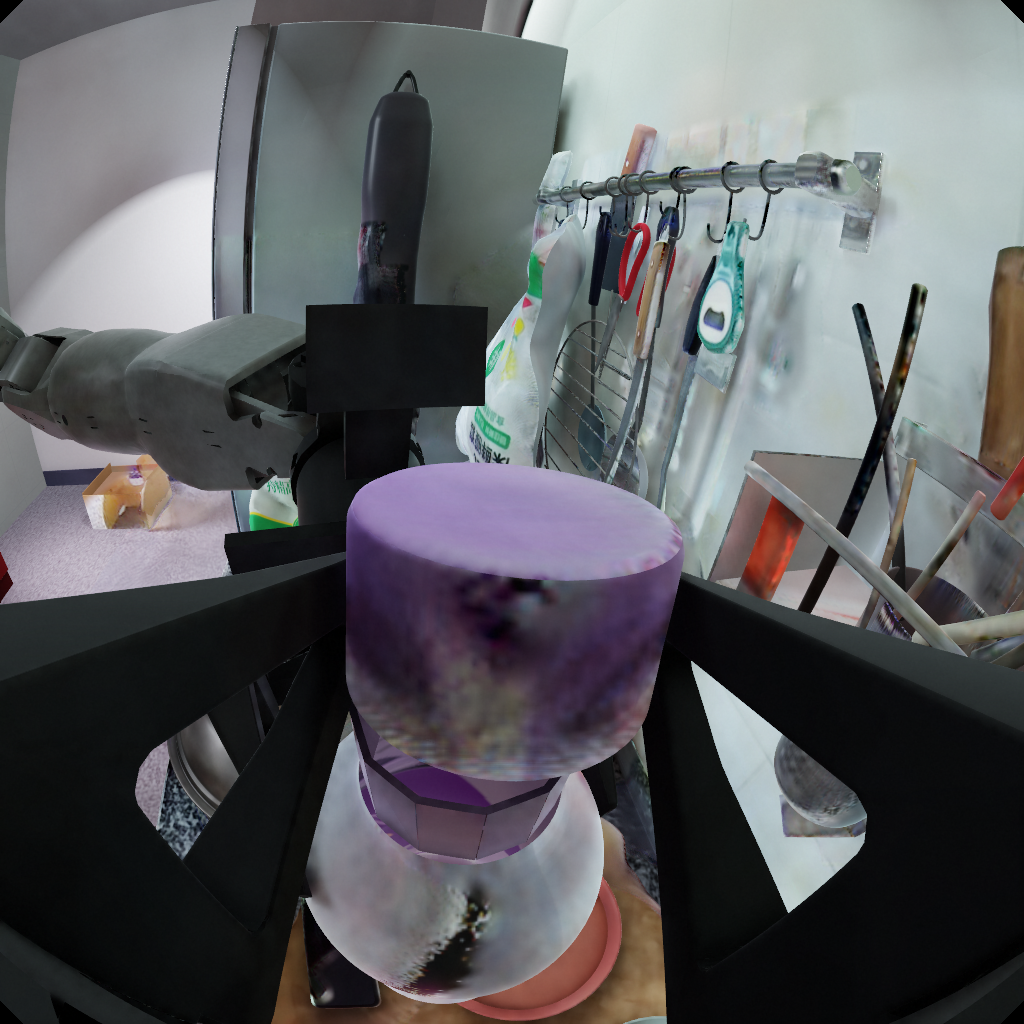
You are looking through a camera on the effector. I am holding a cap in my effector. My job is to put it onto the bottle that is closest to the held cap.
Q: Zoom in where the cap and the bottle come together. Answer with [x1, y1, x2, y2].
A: [310, 410, 790, 890]
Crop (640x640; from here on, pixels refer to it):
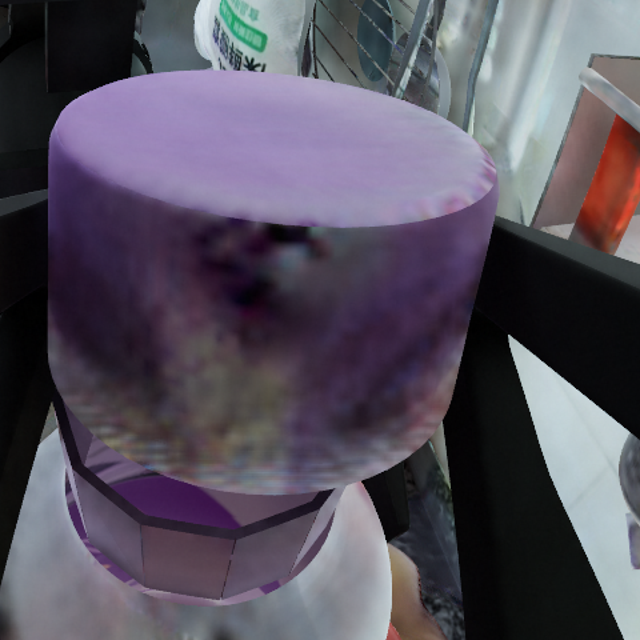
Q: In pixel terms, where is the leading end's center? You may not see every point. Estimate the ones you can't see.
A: [253, 342]
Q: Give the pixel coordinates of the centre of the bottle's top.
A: [212, 395]
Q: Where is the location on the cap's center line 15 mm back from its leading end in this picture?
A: [266, 234]
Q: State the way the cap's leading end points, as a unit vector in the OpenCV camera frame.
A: [-0.11, 0.94, 0.32]
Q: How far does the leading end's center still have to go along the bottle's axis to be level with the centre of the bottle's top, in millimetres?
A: 12.3 mm
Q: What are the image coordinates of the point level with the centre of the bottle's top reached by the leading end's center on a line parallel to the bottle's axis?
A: [243, 400]
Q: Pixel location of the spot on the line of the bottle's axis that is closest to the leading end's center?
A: [219, 337]
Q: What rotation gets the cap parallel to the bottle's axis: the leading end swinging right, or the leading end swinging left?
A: left
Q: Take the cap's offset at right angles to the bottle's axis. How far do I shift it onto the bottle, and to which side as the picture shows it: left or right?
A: 4.2 mm to the left
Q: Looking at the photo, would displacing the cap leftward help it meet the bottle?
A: Yes
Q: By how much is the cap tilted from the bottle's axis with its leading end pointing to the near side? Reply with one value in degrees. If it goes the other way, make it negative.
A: +13
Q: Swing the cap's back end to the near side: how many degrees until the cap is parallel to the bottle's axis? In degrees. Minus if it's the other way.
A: +13
